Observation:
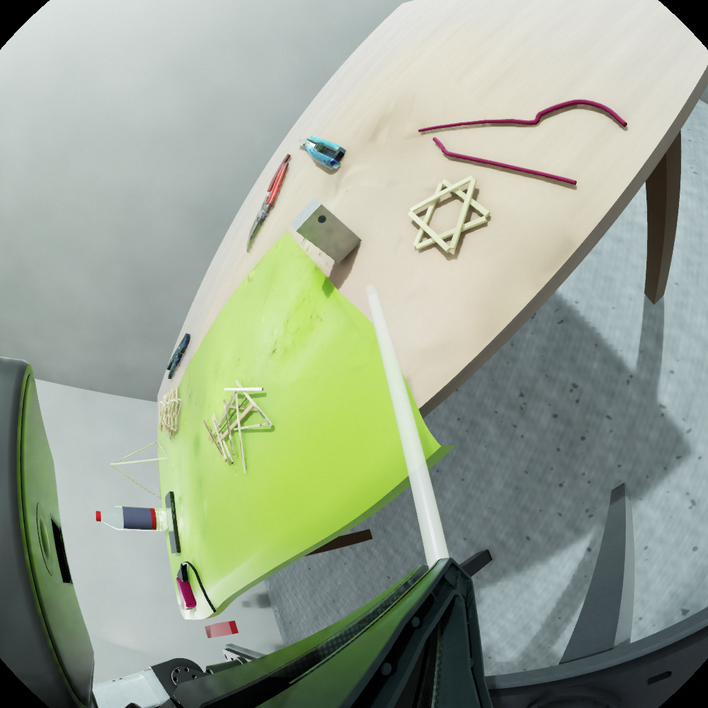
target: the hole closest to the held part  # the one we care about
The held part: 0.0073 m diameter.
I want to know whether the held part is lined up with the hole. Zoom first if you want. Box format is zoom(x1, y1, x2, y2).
zoom(280, 160, 430, 310)
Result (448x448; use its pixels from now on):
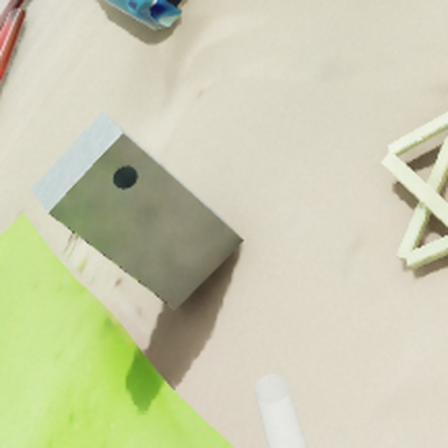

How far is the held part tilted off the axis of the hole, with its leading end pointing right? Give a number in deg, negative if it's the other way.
16

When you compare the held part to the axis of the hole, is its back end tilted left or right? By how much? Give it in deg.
16° left

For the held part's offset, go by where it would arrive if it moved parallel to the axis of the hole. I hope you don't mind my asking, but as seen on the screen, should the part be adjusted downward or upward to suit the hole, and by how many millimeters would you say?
Downward, 5.8 mm

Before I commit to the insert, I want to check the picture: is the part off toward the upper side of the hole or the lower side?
It's off toward the upper side in the picture.

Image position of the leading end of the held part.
x=271, y=389

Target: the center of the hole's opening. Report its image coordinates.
x=125, y=177

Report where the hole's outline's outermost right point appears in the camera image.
x=137, y=175

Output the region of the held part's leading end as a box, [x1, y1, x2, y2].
[253, 374, 289, 403]

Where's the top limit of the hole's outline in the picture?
x=124, y=166

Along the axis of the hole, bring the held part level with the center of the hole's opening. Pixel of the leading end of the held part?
x=94, y=166

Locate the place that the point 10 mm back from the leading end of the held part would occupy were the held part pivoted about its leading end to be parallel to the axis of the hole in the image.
x=292, y=416
